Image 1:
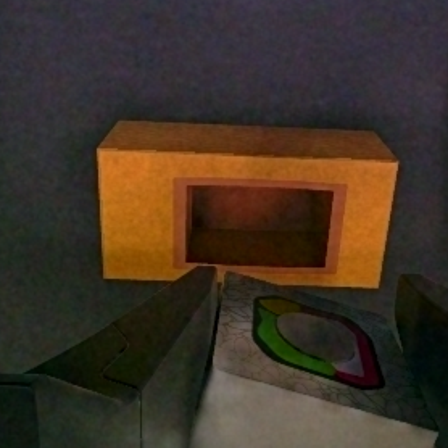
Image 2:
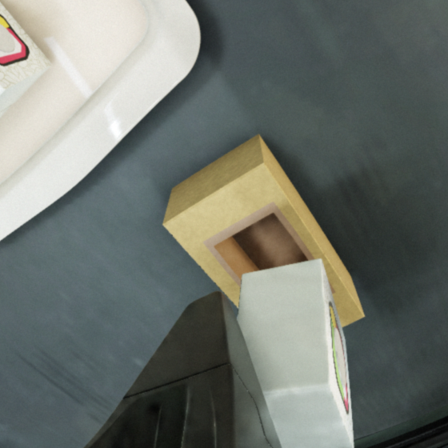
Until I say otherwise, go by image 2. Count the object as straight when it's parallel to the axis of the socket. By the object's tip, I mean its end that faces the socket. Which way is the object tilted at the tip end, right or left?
Right
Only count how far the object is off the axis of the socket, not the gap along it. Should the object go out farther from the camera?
Yes
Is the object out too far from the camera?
No
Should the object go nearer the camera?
No
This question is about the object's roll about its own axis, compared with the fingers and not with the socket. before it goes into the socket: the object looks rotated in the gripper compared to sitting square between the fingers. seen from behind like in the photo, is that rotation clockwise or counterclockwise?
clockwise
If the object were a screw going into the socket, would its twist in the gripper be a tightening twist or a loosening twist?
It would be a tightening twist of 14.8 degrees.
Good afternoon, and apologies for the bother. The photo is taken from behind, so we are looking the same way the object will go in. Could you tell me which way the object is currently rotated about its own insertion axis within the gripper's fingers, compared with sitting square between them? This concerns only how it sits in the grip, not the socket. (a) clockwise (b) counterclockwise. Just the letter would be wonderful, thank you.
a
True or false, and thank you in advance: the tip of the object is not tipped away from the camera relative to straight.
True
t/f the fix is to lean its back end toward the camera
true
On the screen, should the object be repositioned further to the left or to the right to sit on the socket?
It should be repositioned further to the left.
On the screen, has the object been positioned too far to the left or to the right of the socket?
It has been positioned too far to the right.
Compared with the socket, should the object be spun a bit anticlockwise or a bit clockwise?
anticlockwise
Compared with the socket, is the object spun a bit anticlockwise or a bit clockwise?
clockwise
